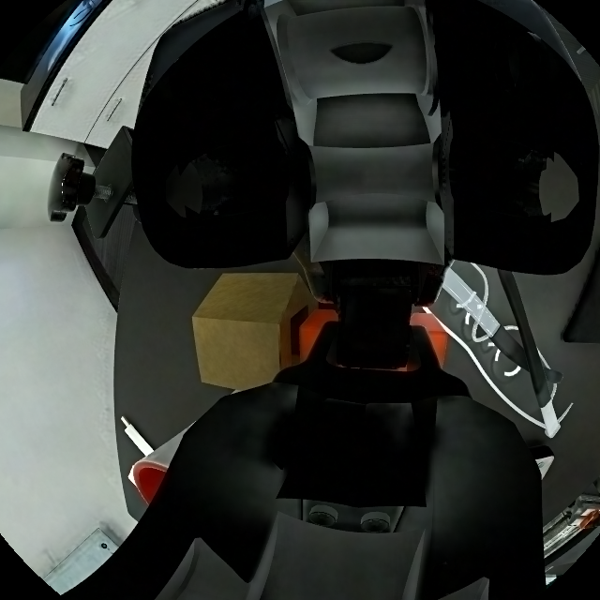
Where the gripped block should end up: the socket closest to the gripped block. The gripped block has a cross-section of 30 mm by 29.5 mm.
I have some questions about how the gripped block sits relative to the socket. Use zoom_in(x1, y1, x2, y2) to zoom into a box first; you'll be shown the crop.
zoom_in(220, 200, 500, 480)
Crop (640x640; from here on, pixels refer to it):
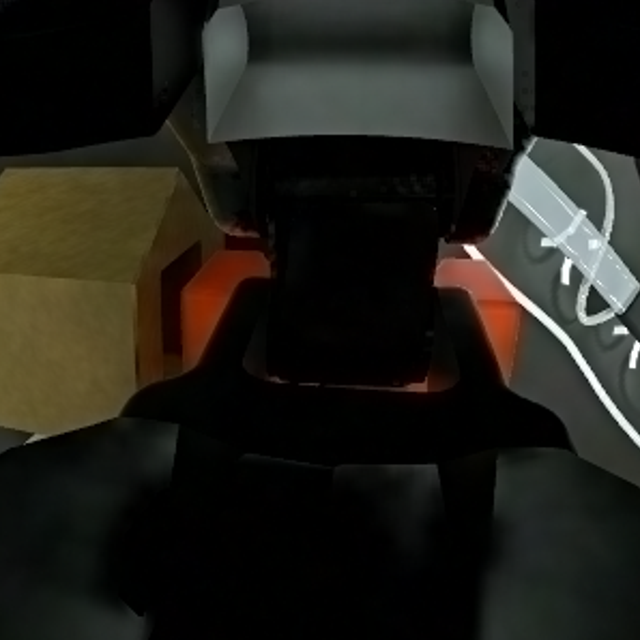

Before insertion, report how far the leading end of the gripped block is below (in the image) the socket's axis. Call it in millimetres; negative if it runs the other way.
3

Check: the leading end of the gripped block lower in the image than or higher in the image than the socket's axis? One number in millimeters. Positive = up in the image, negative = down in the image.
-3

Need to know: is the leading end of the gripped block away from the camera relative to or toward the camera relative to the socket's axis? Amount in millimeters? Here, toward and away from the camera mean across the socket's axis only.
toward, 4 mm

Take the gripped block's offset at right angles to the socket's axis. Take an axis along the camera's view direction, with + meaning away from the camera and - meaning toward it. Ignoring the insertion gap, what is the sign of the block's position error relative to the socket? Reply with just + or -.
-

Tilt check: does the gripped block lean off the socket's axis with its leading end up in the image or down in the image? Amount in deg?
0°

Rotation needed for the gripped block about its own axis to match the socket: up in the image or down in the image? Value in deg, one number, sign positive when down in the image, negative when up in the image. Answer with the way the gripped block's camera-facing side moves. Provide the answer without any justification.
-1

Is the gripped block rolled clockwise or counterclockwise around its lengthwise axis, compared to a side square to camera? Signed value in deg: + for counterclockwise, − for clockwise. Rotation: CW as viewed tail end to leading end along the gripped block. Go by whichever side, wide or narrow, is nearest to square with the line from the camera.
23

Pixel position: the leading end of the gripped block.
(200, 333)

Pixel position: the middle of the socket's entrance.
(184, 320)

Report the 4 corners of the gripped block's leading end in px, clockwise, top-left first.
(216, 247), (217, 366), (182, 430), (178, 289)

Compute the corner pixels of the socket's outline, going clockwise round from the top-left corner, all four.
(160, 271), (201, 237), (202, 356), (164, 413)

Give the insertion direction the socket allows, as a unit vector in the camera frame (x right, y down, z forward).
[-0.96, -0.04, 0.28]

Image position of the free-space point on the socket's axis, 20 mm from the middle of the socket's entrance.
(275, 326)

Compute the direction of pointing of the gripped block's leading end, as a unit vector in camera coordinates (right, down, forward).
[-0.96, -0.03, 0.28]

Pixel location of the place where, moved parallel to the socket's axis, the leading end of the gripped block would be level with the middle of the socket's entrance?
(177, 331)
